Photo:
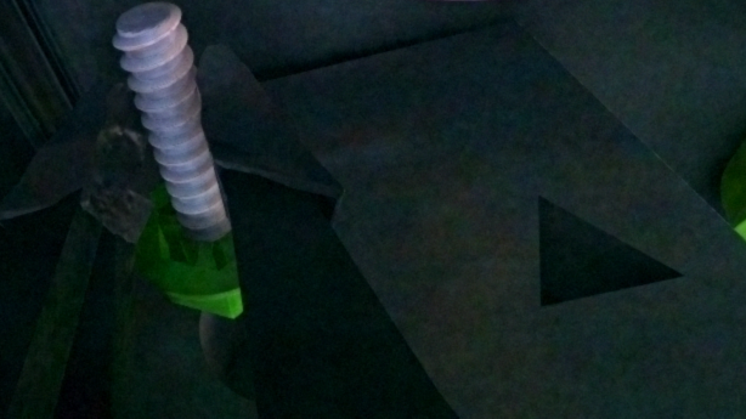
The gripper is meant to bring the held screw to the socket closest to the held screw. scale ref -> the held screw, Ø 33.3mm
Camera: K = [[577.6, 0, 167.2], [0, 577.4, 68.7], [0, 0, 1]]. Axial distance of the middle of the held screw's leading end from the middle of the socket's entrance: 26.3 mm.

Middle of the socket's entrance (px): (273, 323)
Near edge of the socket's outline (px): (296, 403)
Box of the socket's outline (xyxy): [199, 256, 351, 405]
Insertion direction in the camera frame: [0.23, 0.75, 0.62]
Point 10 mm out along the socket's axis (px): (268, 302)
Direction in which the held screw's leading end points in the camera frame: [0.26, 0.81, 0.52]
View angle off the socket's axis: 26 degrees
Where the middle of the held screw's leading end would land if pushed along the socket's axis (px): (241, 322)
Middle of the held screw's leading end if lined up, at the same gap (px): (258, 262)
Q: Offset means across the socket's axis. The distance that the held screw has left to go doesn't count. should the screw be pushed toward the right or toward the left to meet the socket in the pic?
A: toward the right
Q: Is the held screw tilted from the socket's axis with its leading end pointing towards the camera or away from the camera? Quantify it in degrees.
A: Towards, 7 degrees
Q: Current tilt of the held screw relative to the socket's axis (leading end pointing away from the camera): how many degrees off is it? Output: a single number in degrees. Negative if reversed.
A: -7
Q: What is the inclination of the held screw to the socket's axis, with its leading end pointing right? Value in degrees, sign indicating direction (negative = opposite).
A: 1
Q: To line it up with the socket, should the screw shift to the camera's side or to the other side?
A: the camera's side
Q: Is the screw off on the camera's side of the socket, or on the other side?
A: the other side
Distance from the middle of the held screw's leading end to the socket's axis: 0.73 cm
